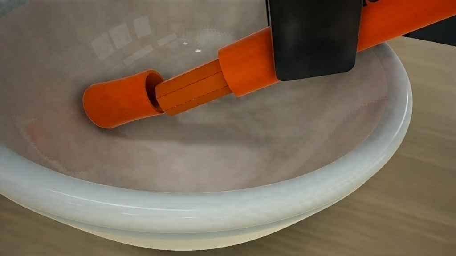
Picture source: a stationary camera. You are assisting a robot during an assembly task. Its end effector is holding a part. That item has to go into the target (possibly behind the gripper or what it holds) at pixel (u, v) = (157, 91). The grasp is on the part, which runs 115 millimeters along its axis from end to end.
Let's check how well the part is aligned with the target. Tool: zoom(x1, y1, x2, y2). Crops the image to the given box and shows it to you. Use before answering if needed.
zoom(130, 10, 310, 190)
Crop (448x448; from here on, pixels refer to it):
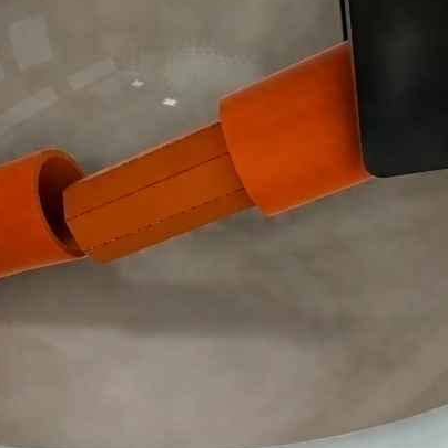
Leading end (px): (89, 222)
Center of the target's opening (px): (68, 203)
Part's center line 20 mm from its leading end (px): (204, 175)
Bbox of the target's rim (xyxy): [38, 156, 95, 250]
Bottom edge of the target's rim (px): (83, 249)
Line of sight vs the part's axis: 61.6°
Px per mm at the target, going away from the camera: 3.4
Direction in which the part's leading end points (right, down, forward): [-0.90, 0.31, 0.31]
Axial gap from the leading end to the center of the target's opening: 3 mm
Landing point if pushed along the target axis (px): (72, 227)
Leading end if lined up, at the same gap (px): (86, 198)
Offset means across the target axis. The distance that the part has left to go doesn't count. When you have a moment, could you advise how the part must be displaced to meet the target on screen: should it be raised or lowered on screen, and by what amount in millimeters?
Raised, 4 mm
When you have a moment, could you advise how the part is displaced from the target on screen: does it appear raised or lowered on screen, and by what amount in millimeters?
Lowered, 4 mm
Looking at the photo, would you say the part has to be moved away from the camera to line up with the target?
Yes
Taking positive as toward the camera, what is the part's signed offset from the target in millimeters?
+1 mm
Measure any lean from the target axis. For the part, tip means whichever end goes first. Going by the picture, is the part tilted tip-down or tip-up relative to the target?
tip-down
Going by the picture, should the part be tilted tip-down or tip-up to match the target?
tip-up
